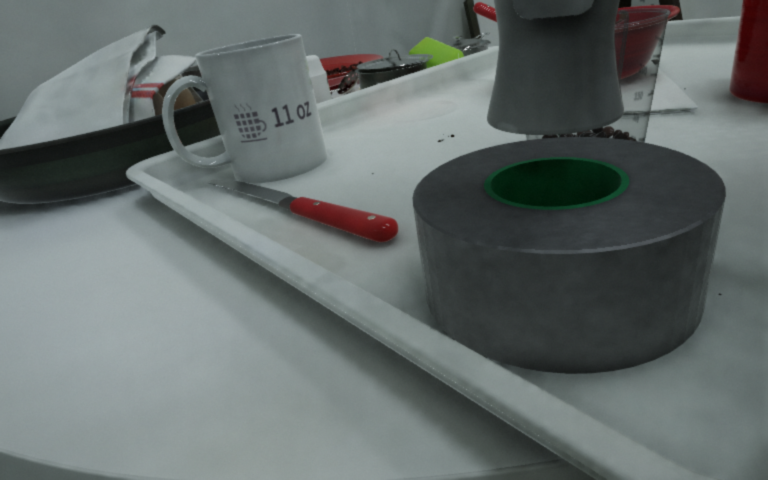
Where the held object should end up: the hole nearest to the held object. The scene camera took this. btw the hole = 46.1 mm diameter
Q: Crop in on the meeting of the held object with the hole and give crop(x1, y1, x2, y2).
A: crop(400, 0, 660, 260)
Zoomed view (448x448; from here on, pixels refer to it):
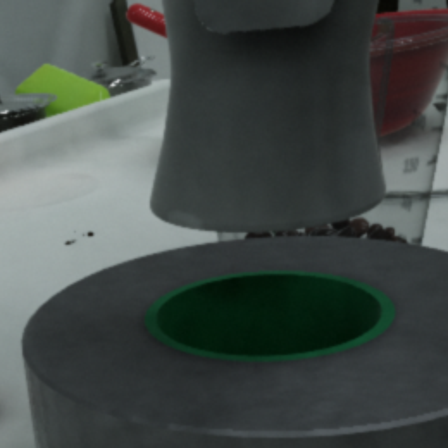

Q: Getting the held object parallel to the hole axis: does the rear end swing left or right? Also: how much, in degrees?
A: Left, 1.2°

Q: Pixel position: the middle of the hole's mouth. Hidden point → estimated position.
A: (264, 310)

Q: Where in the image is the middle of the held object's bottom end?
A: (262, 199)

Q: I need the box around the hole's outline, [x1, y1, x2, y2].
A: [156, 274, 381, 355]

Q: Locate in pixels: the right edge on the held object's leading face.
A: (384, 192)

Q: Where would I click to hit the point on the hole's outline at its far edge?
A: (264, 274)

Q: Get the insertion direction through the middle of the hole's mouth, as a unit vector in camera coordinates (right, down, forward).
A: [0.16, 0.88, 0.46]

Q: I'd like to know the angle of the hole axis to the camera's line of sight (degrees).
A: 67.8°

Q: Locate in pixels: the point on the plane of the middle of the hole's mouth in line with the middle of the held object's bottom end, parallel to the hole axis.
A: (261, 312)
